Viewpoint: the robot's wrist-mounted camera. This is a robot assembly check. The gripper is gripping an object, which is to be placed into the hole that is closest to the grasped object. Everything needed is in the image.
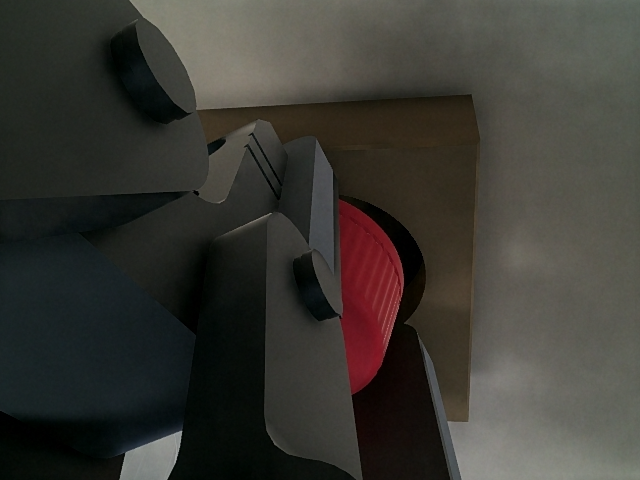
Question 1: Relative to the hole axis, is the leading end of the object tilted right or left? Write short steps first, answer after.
Leading end at (311, 269)
10 mm back along its center line: (292, 311)
If it were straight, that would be at (301, 312)
The difference has a component of 9.4 px left
At about 6.9 px/mm, that's 9.4 / 6.9 = 1.4 mm
Its back end leans asin(1.4 / 10) = 8° that way, so its leading end points right
Final answer: Right

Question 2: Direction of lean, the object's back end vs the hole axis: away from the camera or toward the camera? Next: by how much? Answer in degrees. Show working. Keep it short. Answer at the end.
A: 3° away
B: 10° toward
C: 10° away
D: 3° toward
If it were straight, the object would be seen about 39° from end-on
It's seen about 42° from end-on
Its back end leans 42 - 39 = 3° away from the camera, so its leading end points toward the camera
Final answer: A

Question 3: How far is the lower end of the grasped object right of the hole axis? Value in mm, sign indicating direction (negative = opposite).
-2.9

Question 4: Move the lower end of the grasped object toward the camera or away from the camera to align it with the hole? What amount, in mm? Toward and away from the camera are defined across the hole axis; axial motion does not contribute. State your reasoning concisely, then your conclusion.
Leading end at (311, 269), hole at (328, 276)
Gap along the axis ≈ 4.5 mm
Pushed straight in, it lands at (315, 252)
Its miss has a component of 20.5 px toward the camera
Scale that way ≈ 4.72 px/mm
Offset = 20.5 / 4.72 = 4.3 mm
Final answer: Away, 4.3 mm

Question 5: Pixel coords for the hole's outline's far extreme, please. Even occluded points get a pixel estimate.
(313, 343)

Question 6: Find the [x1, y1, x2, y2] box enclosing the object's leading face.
[224, 188, 403, 337]

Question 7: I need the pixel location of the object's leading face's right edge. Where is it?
(401, 296)

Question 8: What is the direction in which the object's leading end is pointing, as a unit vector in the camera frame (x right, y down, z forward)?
[0.26, -0.57, 0.78]

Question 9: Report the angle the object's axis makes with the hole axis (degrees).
8°
